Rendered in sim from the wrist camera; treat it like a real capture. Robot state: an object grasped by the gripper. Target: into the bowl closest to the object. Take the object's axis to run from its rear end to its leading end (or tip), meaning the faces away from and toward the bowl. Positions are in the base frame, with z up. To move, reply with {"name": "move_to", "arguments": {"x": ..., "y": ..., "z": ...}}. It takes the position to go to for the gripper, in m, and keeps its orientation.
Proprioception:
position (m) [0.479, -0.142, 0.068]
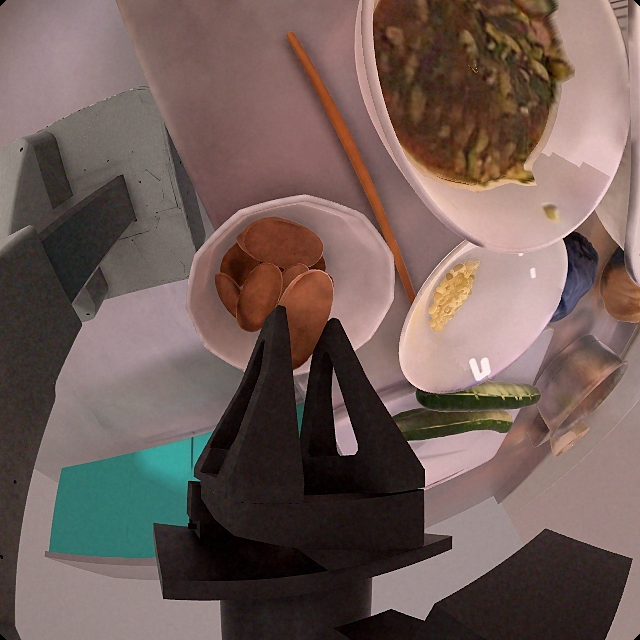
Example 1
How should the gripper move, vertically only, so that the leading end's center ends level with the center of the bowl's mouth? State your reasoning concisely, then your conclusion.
Now at [0.479, -0.142, 0.068]
Move by [0.000, 0.000, -0.024]
x: 0.479 + 0.000 = 0.479
y: -0.142 + 0.000 = -0.142
z: 0.068 - 0.024 = 0.044
Final answer: {"name": "move_to", "arguments": {"x": 0.479, "y": -0.142, "z": 0.044}}
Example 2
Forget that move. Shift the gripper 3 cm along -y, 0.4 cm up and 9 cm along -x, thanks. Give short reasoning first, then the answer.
Now at [0.479, -0.142, 0.068]
Move by [-0.090, -0.030, 0.004]
x: 0.479 - 0.090 = 0.389
y: -0.142 - 0.030 = -0.172
z: 0.068 + 0.004 = 0.072
Final answer: {"name": "move_to", "arguments": {"x": 0.389, "y": -0.172, "z": 0.072}}
